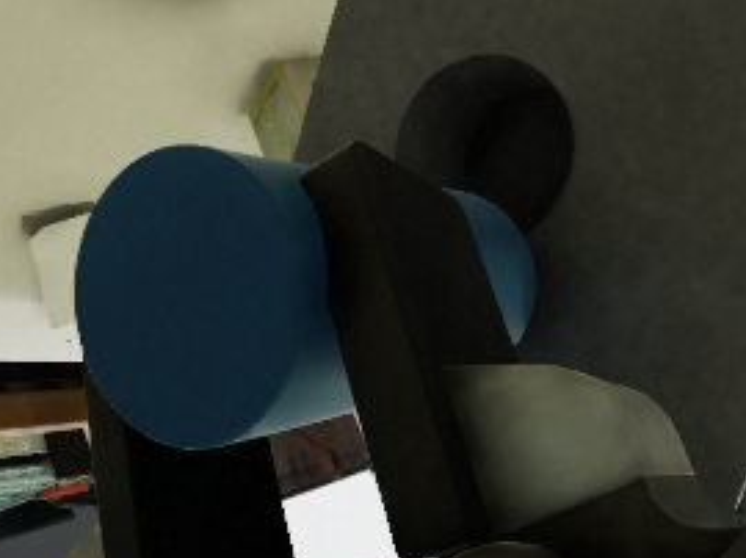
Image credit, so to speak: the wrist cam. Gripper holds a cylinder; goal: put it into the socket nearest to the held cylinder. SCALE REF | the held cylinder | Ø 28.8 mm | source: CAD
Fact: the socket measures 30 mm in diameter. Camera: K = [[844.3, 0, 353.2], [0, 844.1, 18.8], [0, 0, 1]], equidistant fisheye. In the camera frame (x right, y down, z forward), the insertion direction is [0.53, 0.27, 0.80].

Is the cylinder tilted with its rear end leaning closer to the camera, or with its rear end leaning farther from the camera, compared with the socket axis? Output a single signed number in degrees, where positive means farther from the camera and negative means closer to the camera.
-1

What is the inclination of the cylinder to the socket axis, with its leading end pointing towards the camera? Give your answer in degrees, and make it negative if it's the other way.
-1

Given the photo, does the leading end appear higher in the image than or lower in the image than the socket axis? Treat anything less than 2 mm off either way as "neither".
lower

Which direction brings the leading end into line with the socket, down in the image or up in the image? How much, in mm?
21 mm up

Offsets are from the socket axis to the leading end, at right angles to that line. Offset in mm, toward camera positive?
-1 mm

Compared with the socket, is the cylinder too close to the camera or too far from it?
Too far

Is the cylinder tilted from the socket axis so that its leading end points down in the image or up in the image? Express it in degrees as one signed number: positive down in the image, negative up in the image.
-1

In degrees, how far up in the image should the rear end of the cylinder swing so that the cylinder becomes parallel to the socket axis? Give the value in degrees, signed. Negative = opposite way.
1
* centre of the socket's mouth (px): [480, 149]
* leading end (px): [446, 284]
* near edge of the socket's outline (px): [572, 158]
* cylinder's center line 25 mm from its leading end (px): [360, 290]
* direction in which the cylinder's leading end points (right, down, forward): [0.52, 0.24, 0.82]
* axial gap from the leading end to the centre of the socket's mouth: 2 mm
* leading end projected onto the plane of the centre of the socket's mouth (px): [452, 284]
